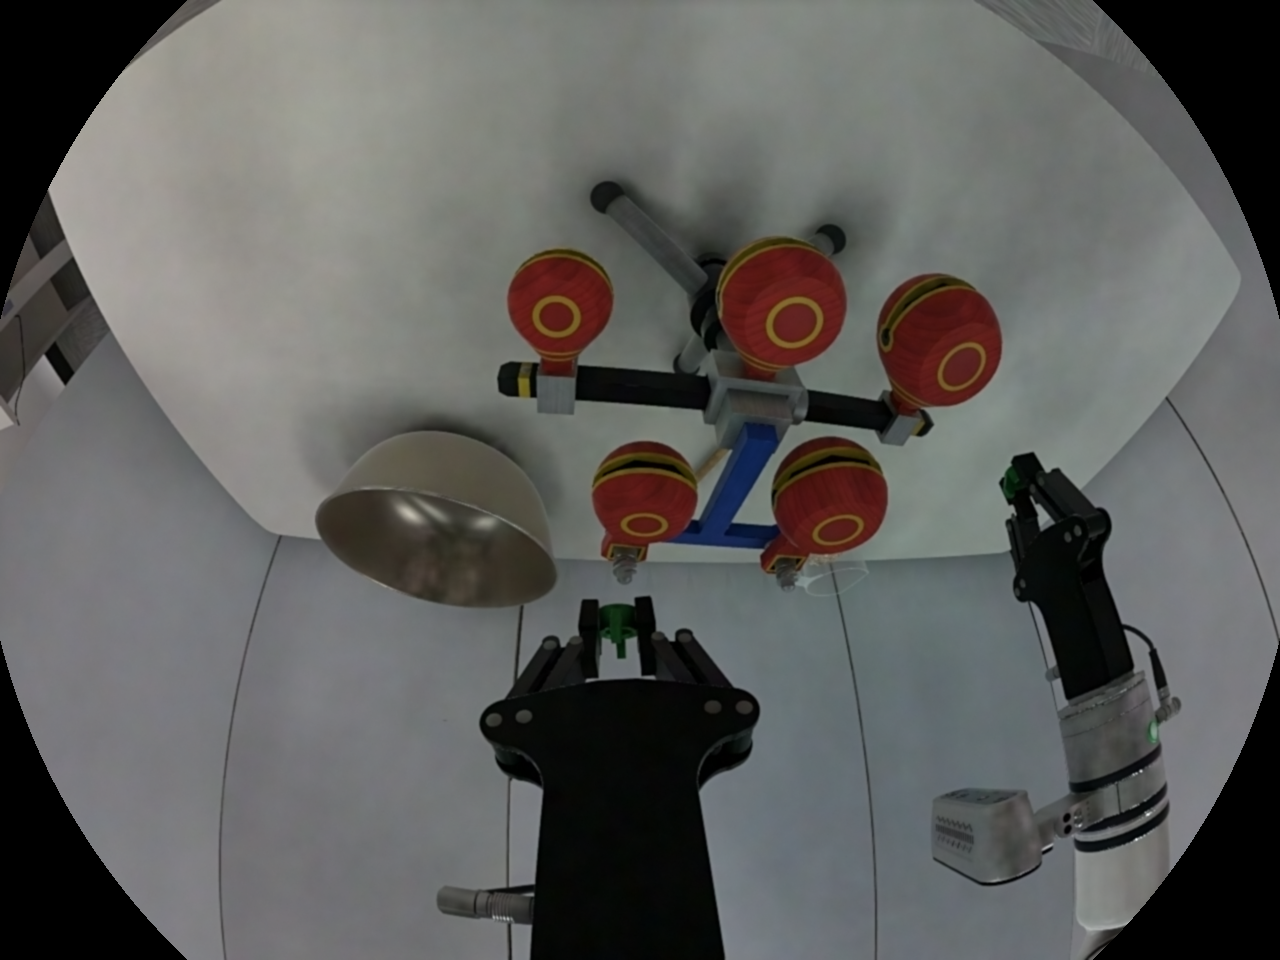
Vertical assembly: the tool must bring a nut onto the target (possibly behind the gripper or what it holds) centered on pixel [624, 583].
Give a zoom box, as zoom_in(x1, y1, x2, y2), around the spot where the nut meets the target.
zoom_in(560, 550, 660, 650)
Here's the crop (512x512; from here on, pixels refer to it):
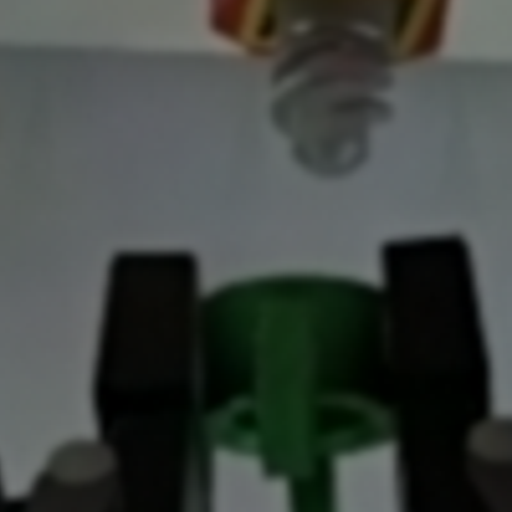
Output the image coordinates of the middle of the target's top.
(330, 168)
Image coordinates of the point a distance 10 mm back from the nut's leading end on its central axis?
(300, 418)
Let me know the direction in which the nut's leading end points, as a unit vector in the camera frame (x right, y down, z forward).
[-0.04, -0.80, 0.60]
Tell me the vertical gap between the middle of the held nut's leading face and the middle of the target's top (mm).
13.1 mm
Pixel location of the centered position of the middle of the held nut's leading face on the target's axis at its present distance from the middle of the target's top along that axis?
(330, 308)
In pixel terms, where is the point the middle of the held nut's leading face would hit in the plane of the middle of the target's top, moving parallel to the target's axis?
(298, 168)
